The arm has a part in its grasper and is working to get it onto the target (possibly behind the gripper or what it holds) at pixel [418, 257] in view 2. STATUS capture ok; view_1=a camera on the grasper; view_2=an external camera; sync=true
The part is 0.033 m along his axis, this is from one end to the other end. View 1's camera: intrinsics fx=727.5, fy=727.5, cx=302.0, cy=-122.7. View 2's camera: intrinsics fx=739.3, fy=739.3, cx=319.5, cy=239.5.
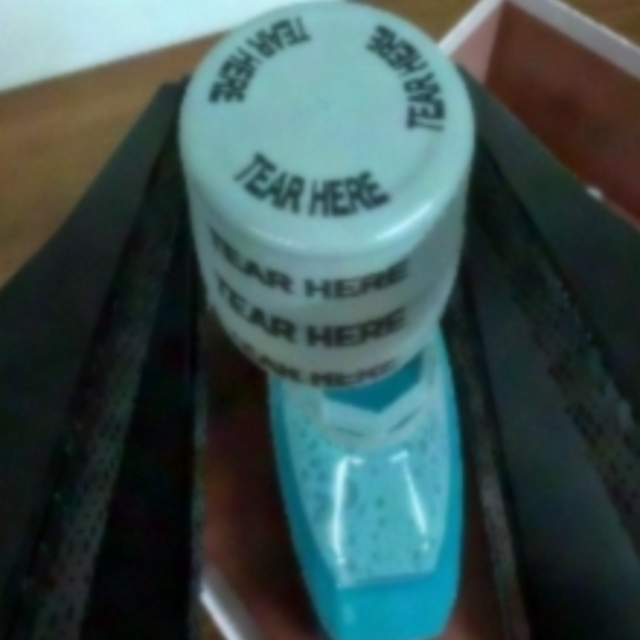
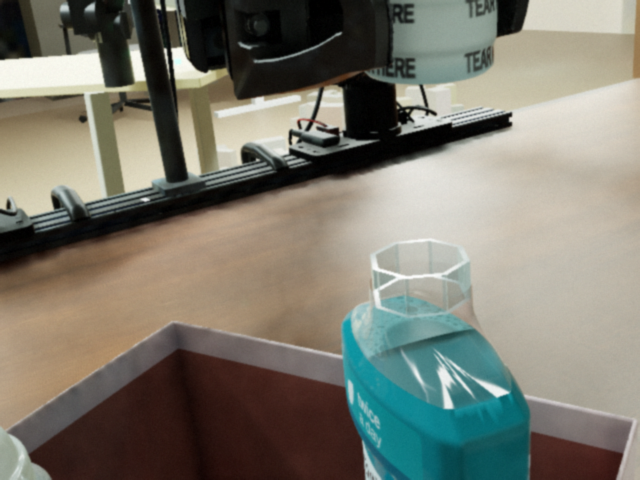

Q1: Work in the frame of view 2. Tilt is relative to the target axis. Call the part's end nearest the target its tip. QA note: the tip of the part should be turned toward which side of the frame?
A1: Right
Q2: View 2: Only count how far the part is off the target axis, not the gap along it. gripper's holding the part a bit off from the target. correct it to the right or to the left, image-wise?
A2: to the left
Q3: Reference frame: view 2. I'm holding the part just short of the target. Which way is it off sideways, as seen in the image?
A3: Right.
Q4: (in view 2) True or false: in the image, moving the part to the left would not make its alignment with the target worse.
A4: True
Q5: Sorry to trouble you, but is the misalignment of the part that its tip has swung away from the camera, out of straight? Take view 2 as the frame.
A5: Yes
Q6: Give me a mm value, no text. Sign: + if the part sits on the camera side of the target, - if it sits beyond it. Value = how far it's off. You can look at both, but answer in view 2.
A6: -5.7
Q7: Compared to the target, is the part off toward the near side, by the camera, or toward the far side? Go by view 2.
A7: Toward the far side, 5.7 mm.
